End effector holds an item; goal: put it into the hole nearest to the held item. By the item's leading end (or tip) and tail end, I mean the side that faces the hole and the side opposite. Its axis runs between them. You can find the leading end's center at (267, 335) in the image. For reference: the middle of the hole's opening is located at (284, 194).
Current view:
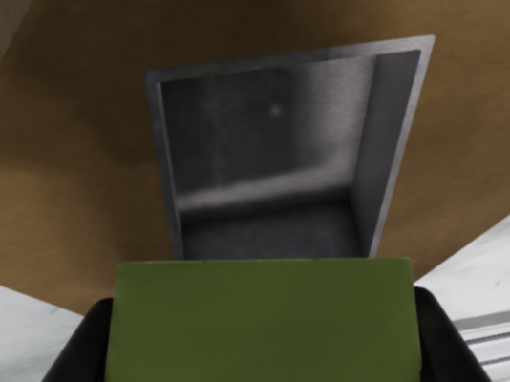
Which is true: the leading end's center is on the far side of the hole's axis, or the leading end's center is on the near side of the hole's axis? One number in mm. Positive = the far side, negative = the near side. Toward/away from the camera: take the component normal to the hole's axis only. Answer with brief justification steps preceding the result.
Leading end at (267, 335), hole at (284, 194)
Gap along the axis ≈ 19.4 mm
Pushed straight in, it lands at (246, 210)
Its miss has a component of 9.0 px to the far side
Scale that way ≈ 3.06 px/mm
Offset = 9.0 / 3.06 = 2.9 mm
=> 2.9
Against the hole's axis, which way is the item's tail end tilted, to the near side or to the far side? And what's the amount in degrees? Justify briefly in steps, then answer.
If it were straight, the item would be seen about 71° from end-on
It's seen about 76° from end-on
Its tail end leans 76 - 71 = 5° to the far side, so its leading end points to the near side
=> 5° to the far side
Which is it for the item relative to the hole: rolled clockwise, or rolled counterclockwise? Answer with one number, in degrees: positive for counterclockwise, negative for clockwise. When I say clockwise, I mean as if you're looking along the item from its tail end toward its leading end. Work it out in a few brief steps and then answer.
Across its leading end, its midline runs from (152, 338) to (380, 333)
Matched to the hole, that would run from (152, 337) to (379, 334)
So it's rolled about 2° counterclockwise
=> 2
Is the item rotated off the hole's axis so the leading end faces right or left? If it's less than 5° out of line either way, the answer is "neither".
Right
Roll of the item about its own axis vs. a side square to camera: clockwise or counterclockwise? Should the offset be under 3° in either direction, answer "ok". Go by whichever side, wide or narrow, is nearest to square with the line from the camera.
ok
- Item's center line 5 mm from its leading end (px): (267, 374)
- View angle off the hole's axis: 62°
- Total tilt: 11°
